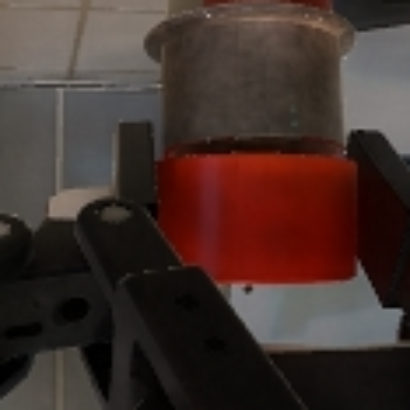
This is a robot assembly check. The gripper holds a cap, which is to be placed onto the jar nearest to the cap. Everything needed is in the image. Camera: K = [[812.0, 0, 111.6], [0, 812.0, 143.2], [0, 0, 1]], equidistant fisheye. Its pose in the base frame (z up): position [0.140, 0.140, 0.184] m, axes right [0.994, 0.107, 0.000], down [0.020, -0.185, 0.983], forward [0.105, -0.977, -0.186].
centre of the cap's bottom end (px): (253, 164)
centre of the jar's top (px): (254, 153)
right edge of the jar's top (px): (347, 150)
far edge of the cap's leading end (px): (253, 172)
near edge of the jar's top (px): (254, 135)
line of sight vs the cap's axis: 85 degrees
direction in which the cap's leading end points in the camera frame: [0.02, -0.99, 0.12]
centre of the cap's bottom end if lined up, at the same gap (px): (255, 162)
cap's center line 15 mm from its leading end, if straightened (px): (254, 237)
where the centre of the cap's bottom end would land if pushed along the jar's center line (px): (252, 154)

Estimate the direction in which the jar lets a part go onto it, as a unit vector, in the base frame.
[0.00, 0.00, -1.00]

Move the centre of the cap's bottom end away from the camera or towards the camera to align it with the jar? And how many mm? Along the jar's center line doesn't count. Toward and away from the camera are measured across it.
Unclear from this view: probably between 6 mm towards and 12 mm away. I'd look again from closer, or from another side.

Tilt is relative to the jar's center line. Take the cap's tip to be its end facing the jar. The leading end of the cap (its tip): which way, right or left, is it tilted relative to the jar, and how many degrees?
Right, 2°

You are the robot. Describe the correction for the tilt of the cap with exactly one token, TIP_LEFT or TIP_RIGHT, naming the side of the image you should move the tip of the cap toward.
TIP_LEFT

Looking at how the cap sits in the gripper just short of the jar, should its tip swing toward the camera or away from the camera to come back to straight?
Its tip should swing 4° away from the camera.

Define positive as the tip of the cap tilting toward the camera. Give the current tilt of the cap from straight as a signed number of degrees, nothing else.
4

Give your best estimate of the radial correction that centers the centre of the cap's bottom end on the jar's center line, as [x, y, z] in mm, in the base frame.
[-0.1, 1.9, 0.0]
